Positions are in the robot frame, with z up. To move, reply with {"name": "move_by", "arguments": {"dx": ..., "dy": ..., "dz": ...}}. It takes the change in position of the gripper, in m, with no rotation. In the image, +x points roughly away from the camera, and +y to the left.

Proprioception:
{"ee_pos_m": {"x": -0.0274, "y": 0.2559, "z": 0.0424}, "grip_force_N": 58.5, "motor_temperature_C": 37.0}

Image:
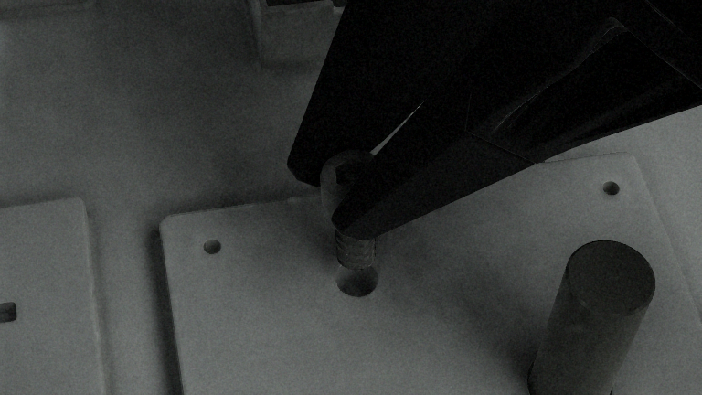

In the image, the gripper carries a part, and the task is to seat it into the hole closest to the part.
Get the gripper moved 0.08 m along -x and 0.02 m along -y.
{"name": "move_by", "arguments": {"dx": -0.0800, "dy": -0.0200, "dz": 0.0000}}
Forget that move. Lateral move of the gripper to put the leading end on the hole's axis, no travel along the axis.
{"name": "move_by", "arguments": {"dx": -0.0017, "dy": -0.0006, "dz": 0.0000}}
